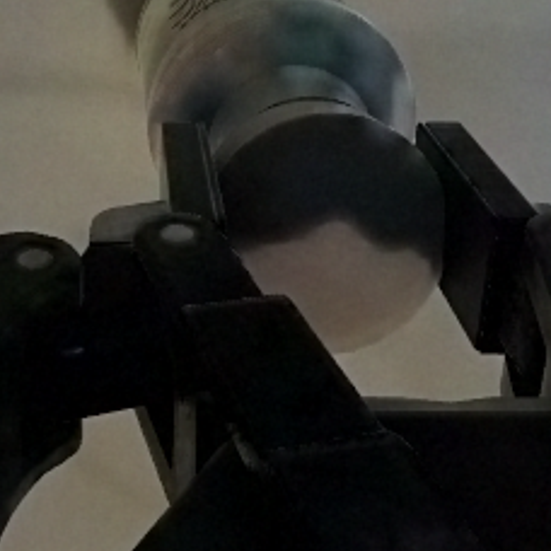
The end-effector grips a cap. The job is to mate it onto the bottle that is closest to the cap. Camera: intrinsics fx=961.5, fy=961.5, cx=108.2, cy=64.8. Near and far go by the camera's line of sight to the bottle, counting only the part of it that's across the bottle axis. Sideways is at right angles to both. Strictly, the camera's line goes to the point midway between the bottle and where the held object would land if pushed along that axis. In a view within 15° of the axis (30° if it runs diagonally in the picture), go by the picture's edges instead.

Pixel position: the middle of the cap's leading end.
(310, 214)
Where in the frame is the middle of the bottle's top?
(305, 174)
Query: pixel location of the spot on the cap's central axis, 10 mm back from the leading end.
(323, 231)
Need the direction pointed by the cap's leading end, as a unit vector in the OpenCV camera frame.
[0.01, -0.11, 0.99]
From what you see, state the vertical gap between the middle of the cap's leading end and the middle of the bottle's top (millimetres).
15.3 mm
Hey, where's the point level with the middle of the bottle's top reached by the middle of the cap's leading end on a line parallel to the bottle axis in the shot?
(292, 177)
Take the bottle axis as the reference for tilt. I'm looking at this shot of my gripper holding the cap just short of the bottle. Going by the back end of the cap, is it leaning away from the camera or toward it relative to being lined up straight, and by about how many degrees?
Toward the camera, 11°
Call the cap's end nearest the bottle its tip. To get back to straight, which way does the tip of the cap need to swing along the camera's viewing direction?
Toward the camera
